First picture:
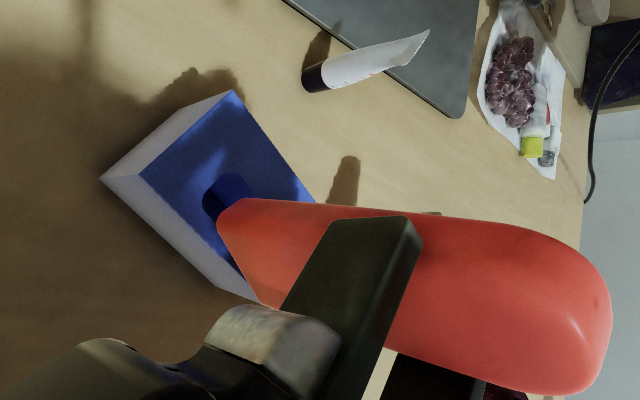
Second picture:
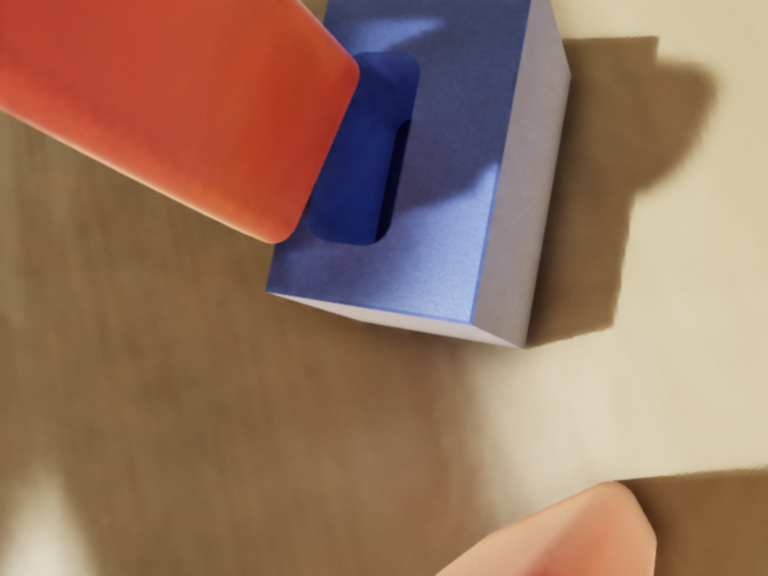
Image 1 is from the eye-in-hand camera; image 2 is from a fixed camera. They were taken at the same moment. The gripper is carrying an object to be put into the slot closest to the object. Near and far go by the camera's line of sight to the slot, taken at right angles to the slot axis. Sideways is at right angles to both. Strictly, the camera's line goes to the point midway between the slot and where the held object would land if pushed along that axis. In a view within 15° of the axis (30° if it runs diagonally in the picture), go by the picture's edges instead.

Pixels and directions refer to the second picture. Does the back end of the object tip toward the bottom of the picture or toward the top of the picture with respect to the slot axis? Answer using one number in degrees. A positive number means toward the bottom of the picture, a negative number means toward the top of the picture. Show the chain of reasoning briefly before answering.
Leading end at [293, 145]
50 mm back along its center line: [117, 13]
If it were straight, that would be at [118, 17]
The difference has a component of 2.8 px toward the top of the picture
At about 6.88 px/mm, that's 2.8 / 6.88 = 0.4 mm
Its back end leans asin(0.4 / 50) = 0° that way
Final answer: 0

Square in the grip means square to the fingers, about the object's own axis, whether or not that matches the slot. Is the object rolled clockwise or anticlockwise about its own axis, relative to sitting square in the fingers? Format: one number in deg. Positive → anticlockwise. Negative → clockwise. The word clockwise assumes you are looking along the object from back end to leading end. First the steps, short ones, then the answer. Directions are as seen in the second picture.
Across its leading end, its midline runs from [253, 237] to [333, 53]
Square in the fingers, that would run from [273, 242] to [313, 51]
So it's rolled about 14° clockwise
Final answer: -14

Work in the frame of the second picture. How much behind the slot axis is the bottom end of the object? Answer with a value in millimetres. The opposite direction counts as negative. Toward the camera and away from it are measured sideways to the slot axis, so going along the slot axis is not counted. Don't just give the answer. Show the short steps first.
The second picture: leading end at [293, 145], slot at [363, 146]
The first picture: leading end at [256, 252], slot at [249, 222]
Let g be the gap along the axis, d the offset away from the second picture's camera, and s the offset downward in the second picture
s ≈ 9.3 mm
In the second picture it looks 11.4 mm out along the axis: 0.55 g + 0.83 d - 0.05 s = 11.4
In the first picture it looks 4.2 mm out along the axis: 0.53 g - 0.78 d + 0.33 s = 4.2
Solving: g = 11.7 mm, d = 6.5 mm
Final answer: +6.5

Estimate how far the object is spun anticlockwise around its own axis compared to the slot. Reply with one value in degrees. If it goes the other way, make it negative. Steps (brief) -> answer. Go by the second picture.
Across its leading end, its midline runs from [253, 237] to [333, 53]
Matched to the slot, that would run from [272, 242] to [314, 51]
So it's rolled about 13° clockwise
Final answer: -13
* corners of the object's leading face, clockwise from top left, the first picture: [209, 219], [249, 192], [296, 280], [264, 311]
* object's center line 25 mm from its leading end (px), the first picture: [297, 261]
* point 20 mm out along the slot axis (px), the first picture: [278, 226]
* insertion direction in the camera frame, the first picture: [-0.67, -0.02, 0.74]
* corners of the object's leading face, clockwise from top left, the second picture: [300, 45], [369, 61], [287, 251], [222, 224]
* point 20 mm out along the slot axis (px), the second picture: [321, 108]
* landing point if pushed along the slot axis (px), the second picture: [319, 163]
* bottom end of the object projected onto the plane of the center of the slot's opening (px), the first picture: [241, 249]

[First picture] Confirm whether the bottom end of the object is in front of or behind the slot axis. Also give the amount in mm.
1.6 mm in front

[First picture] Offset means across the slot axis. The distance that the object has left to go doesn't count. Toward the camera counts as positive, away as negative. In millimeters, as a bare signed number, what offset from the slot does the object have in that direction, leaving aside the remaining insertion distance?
1.6
